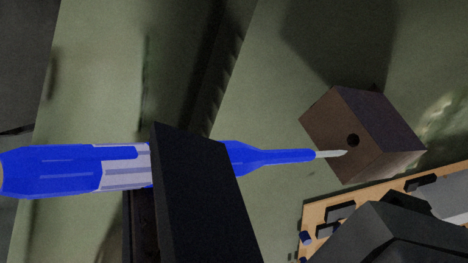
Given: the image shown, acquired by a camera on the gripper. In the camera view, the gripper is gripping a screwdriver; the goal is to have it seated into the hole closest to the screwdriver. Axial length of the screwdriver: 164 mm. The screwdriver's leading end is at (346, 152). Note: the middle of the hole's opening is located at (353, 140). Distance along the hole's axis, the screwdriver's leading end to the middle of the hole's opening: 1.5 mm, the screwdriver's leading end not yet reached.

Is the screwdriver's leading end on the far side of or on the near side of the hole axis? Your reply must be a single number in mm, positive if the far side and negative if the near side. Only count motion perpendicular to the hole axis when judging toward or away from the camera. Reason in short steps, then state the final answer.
Leading end at (346, 152), hole at (353, 140)
Gap along the axis ≈ 1.5 mm
Pushed straight in, it lands at (347, 152)
Its miss has a component of 6.0 px to the far side
Scale that way ≈ 1.93 px/mm
Offset = 6.0 / 1.93 = 3.1 mm
Final answer: 3.1

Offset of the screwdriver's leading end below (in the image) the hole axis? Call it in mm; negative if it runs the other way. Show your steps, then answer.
Leading end at (346, 152), hole at (353, 140)
Gap along the axis ≈ 1.5 mm
Pushed straight in, it lands at (347, 152)
Its miss has a component of 12.2 px toward the bottom of the picture
Scale that way ≈ 2.09 px/mm
Offset = 12.2 / 2.09 = 5.8 mm
Final answer: 5.8

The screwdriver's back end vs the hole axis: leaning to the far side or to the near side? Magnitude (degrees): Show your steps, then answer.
If it were straight, the screwdriver would be seen about 26° from end-on
It's seen about 33° from end-on
Its back end leans 33 - 26 = 7° to the far side, so its leading end points to the near side
Final answer: Far side, 7 degrees

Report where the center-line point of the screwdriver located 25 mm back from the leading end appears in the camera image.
(314, 154)

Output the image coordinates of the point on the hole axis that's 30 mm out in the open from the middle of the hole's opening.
(322, 140)

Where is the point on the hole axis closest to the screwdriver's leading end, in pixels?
(351, 140)
